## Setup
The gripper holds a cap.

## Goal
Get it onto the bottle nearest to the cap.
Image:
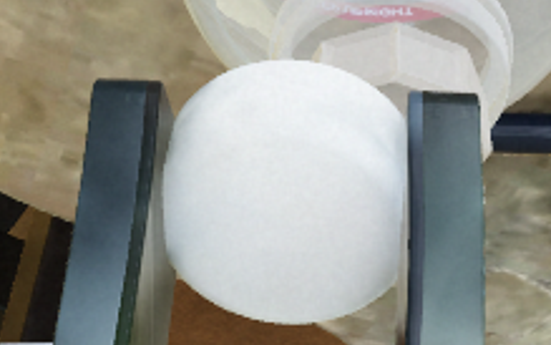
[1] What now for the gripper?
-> Tilt the cap's back end 11° to the far side, pivoting on its leading end. Shift the cap 10 mm right. Then guide it straight on.
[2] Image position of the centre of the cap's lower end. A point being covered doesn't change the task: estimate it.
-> (291, 168)
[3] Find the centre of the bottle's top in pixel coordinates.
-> (388, 146)
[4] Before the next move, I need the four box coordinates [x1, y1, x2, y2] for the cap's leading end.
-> [166, 58, 419, 266]
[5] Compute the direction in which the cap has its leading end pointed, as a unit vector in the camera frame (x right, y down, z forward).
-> [0.09, -0.56, 0.82]
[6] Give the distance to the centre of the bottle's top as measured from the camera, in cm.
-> 12.2 cm
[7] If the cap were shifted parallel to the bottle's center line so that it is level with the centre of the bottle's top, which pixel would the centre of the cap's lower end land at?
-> (293, 147)
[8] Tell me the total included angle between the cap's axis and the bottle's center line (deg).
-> 11°
